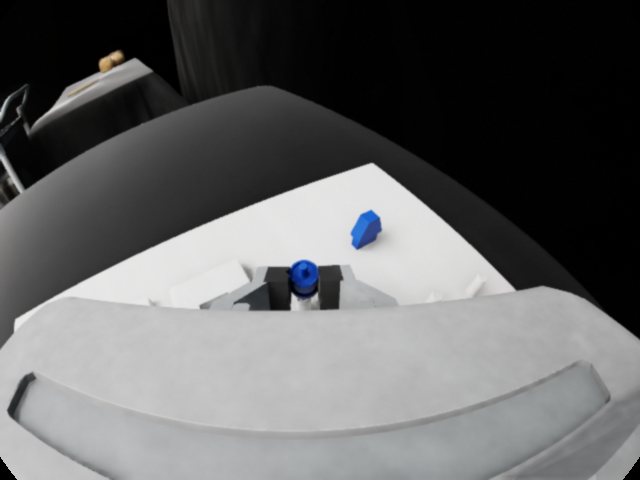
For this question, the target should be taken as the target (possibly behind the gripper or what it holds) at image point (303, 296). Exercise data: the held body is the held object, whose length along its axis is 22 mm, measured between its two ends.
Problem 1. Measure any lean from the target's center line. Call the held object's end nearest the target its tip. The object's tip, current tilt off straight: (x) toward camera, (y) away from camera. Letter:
y

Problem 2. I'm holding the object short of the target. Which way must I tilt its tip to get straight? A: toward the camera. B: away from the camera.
A

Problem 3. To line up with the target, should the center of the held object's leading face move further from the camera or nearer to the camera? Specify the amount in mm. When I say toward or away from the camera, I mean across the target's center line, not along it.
further, 2 mm

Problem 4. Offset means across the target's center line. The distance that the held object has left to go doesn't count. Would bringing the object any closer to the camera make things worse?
Yes

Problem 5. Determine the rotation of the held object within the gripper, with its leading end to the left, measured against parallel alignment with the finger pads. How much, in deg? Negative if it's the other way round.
0

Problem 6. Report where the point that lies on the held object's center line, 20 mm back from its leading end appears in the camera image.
(303, 267)

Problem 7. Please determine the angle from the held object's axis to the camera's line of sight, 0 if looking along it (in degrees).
22 degrees

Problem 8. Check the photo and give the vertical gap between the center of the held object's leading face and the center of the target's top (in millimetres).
16 mm

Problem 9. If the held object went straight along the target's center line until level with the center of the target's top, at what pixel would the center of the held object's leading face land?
(304, 300)
